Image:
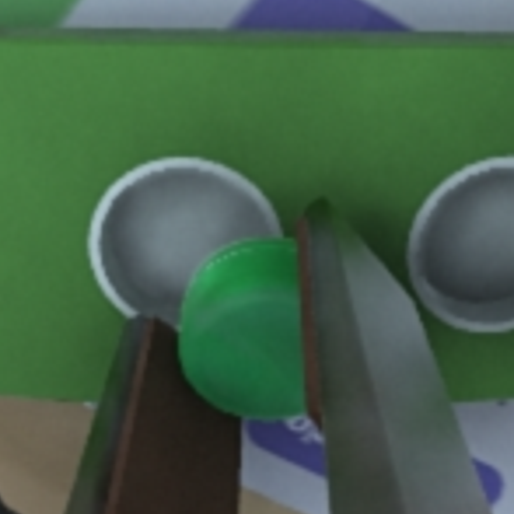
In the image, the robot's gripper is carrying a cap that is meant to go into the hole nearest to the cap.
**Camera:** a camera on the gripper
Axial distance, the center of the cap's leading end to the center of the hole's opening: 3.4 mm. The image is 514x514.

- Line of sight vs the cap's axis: 36 degrees
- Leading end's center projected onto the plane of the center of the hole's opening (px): (268, 297)
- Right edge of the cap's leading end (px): (350, 311)
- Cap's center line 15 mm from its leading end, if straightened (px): (269, 346)
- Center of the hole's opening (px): (185, 251)
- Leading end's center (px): (268, 305)

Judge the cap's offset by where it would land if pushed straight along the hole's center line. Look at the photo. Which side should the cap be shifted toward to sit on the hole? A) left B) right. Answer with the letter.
A

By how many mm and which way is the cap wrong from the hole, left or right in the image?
15 mm right

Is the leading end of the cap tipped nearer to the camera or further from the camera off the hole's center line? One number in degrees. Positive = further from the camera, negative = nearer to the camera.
-10

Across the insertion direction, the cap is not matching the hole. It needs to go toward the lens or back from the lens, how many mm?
Toward the lens, 7 mm.
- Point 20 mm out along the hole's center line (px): (174, 299)
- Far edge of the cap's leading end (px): (259, 367)
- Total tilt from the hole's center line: 11 degrees
